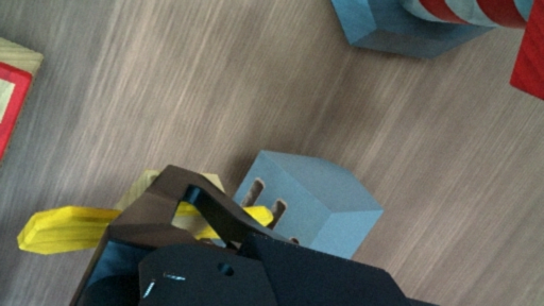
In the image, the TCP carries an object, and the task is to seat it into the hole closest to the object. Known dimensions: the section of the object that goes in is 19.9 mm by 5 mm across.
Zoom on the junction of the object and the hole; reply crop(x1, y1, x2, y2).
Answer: crop(140, 150, 290, 300)
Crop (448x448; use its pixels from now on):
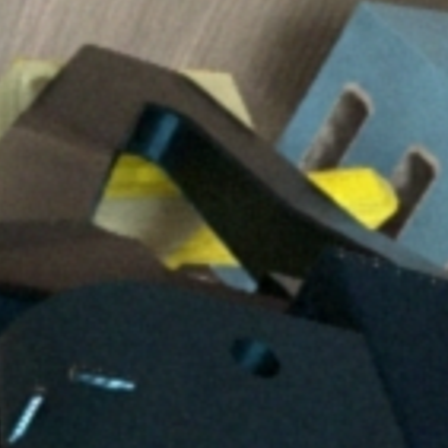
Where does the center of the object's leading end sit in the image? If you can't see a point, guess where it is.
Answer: [368, 216]
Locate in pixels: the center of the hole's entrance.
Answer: [389, 216]
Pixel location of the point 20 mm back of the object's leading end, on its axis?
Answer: [267, 220]
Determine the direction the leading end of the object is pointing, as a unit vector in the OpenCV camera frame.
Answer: [0.65, 0.09, 0.76]
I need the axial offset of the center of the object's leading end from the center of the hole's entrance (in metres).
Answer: 0.003 m
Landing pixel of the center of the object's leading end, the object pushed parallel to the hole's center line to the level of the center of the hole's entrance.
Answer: [379, 215]
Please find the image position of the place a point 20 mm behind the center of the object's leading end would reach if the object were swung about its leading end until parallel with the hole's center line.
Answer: [276, 222]
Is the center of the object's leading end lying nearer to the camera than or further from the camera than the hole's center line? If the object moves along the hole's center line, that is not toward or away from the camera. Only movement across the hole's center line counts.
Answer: Further
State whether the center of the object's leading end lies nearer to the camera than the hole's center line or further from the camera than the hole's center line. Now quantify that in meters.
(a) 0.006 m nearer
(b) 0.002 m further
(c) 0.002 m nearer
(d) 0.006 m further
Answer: b
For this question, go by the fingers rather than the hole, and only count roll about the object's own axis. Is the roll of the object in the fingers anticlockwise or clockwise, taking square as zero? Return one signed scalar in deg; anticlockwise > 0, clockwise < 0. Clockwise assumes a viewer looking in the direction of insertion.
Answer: -18
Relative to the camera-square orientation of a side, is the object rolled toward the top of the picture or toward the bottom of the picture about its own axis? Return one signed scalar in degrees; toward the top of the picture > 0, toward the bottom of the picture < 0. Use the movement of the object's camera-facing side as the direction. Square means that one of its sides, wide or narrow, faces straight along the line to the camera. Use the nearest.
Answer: 30
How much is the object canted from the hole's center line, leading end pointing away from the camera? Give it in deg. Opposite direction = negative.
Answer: -4
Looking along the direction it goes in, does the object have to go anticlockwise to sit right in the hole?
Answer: Yes
